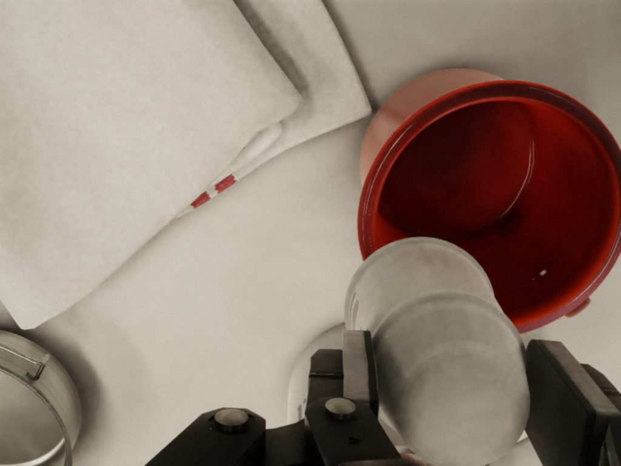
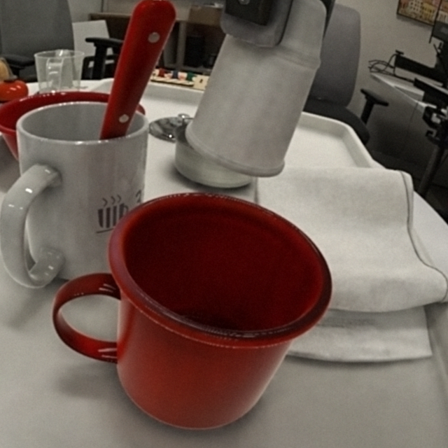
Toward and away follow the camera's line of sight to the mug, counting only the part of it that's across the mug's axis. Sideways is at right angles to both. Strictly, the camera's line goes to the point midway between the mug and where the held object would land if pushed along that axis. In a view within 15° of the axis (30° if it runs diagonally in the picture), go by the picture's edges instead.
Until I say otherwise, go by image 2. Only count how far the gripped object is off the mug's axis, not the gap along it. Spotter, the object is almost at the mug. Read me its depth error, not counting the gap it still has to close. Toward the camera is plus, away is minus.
-34 mm

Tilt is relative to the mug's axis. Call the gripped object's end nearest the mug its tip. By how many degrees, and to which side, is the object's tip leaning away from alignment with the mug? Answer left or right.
10 degrees, left

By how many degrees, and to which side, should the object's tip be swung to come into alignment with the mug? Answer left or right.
10 degrees, right

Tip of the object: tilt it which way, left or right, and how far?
10° to the right

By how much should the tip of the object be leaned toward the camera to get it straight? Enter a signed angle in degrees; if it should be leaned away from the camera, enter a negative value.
2°

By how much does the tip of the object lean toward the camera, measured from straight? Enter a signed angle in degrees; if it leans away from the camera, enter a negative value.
-2°

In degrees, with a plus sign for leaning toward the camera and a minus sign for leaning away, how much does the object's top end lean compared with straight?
+2°

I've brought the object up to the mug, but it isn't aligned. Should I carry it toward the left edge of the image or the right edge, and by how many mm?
The right edge, 5 mm

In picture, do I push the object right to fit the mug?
Yes
